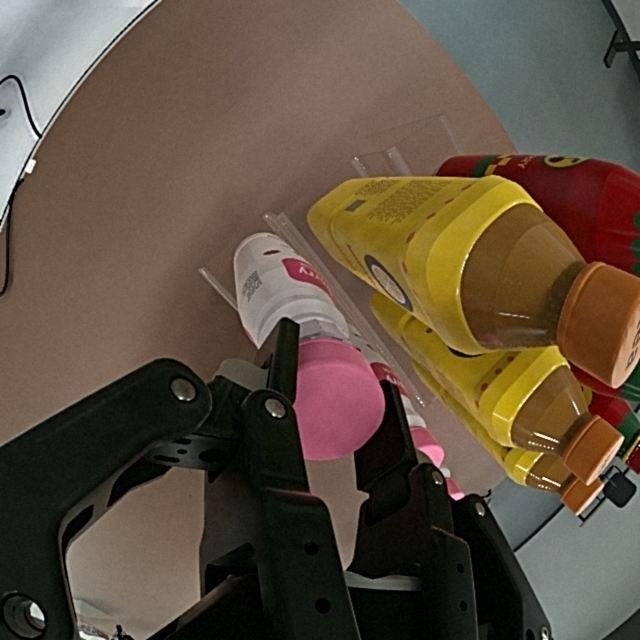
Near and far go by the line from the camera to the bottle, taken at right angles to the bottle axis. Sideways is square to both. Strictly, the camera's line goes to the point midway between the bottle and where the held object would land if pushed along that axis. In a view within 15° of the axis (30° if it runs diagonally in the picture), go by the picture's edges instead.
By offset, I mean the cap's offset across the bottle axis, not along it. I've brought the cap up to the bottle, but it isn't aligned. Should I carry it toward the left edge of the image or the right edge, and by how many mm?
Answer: The right edge, 2.9 mm
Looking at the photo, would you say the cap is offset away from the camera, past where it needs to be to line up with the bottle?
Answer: No
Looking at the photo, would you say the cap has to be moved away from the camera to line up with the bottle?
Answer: Yes
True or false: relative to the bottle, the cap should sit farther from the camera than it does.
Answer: True
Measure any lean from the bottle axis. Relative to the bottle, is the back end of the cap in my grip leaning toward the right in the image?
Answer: No
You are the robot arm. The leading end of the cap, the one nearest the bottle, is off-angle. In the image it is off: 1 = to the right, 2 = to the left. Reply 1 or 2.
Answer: 1
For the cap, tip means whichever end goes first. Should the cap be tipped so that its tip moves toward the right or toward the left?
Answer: Its tip should move toward the left.
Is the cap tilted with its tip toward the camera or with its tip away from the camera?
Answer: It's tilted 8° with its tip away from the camera.
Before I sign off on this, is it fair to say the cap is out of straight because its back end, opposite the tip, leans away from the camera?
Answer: No
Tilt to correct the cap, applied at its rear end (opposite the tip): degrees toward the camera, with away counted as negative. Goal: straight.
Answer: -8°
